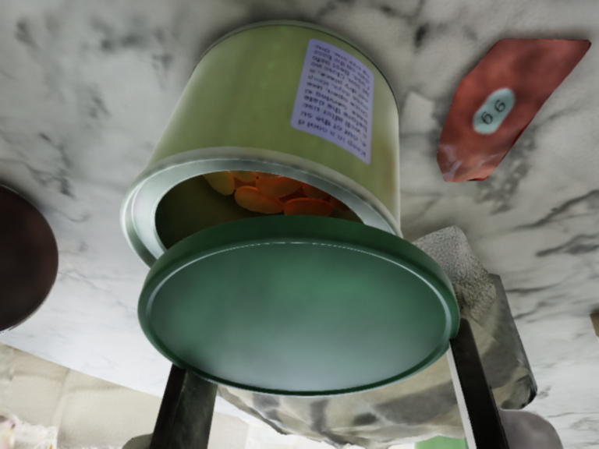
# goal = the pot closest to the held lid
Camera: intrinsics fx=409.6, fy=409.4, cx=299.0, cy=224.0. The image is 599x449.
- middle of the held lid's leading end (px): (298, 319)
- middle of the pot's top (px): (260, 259)
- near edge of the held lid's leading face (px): (323, 213)
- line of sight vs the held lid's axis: 59°
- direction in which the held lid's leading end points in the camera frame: [0.02, -0.72, 0.69]
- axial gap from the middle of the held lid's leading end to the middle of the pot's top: 15.0 mm
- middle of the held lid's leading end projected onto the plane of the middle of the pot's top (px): (304, 275)
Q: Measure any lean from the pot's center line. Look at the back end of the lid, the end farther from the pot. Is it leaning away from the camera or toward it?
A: Toward it
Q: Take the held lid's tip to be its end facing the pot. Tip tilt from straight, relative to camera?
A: 7° away from the camera.
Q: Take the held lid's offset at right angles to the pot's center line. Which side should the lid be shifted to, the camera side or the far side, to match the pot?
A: The camera side, 5.3 mm.
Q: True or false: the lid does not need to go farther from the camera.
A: True
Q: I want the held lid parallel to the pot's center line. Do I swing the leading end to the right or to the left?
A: right
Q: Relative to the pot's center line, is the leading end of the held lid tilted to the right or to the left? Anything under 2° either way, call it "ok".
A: left
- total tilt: 9°
